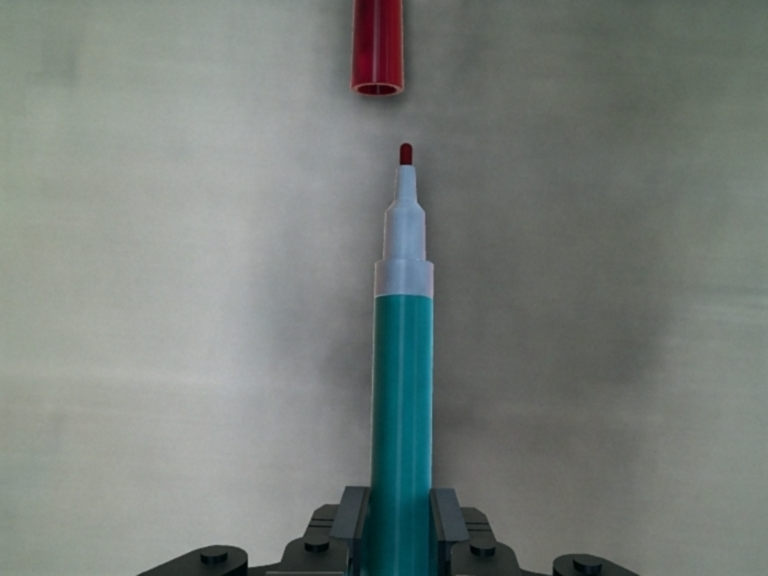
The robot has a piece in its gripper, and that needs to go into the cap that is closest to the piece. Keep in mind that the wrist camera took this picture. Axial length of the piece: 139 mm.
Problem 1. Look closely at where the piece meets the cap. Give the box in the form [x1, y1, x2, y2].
[230, 0, 550, 320]
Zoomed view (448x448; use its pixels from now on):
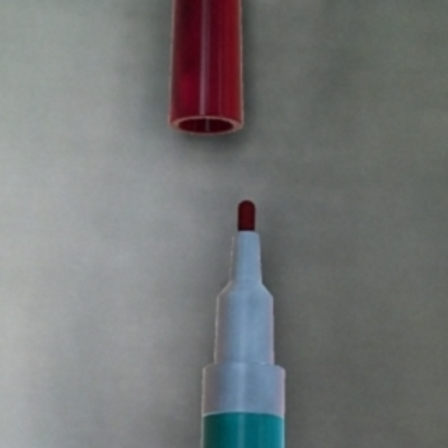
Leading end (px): (246, 201)
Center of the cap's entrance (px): (205, 125)
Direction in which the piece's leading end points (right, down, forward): [0.02, -0.99, 0.14]
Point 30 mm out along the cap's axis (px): (204, 260)
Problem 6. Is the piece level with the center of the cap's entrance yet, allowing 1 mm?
No
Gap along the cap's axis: 20 mm
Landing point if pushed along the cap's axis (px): (248, 98)
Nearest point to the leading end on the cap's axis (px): (204, 217)
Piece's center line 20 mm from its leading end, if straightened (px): (245, 301)
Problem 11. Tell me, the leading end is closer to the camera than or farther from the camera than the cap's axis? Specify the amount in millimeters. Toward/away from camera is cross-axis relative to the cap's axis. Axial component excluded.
22 mm closer
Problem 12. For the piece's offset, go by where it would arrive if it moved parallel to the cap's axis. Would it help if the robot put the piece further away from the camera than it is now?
Yes
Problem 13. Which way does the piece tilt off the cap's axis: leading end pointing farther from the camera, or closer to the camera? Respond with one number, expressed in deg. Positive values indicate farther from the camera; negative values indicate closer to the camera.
12
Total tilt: 12 deg
